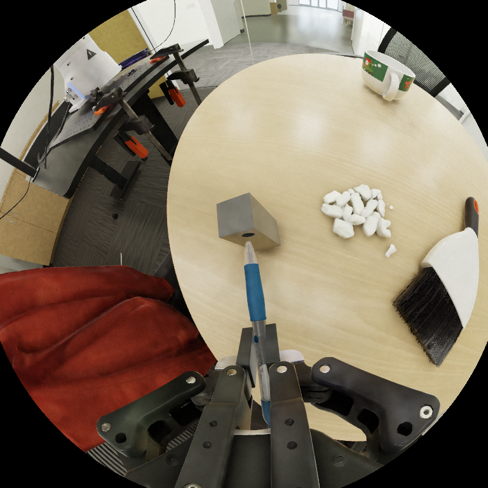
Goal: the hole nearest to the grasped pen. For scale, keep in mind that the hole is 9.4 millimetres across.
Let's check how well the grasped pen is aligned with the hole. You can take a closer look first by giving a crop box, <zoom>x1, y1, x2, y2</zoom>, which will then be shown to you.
<zoom>200, 200, 300, 300</zoom>
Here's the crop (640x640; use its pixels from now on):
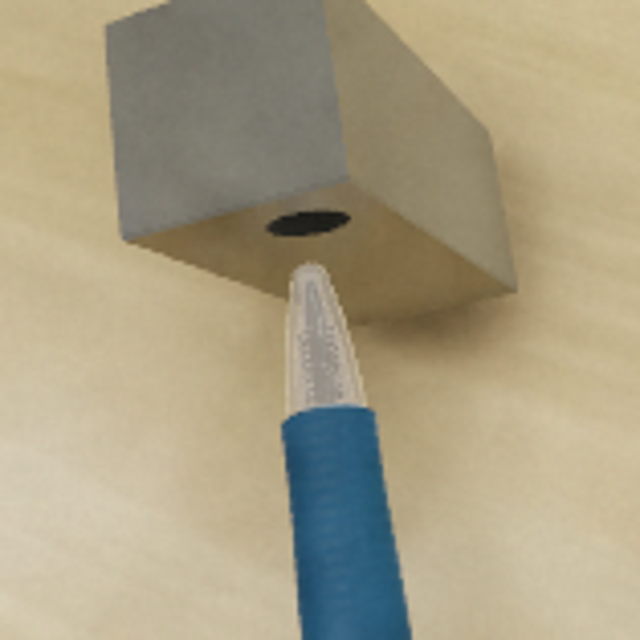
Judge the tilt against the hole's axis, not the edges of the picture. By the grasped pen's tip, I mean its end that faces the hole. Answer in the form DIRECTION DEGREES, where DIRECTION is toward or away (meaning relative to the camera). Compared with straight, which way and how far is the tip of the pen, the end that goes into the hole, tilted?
away 10
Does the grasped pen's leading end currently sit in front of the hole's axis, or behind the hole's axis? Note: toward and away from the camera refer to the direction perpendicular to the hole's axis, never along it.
behind
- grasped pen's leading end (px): (308, 269)
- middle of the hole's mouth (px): (308, 223)
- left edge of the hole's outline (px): (266, 229)
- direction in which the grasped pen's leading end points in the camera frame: [-0.12, -0.91, 0.40]
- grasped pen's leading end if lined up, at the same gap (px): (311, 249)
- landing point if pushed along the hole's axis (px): (305, 244)
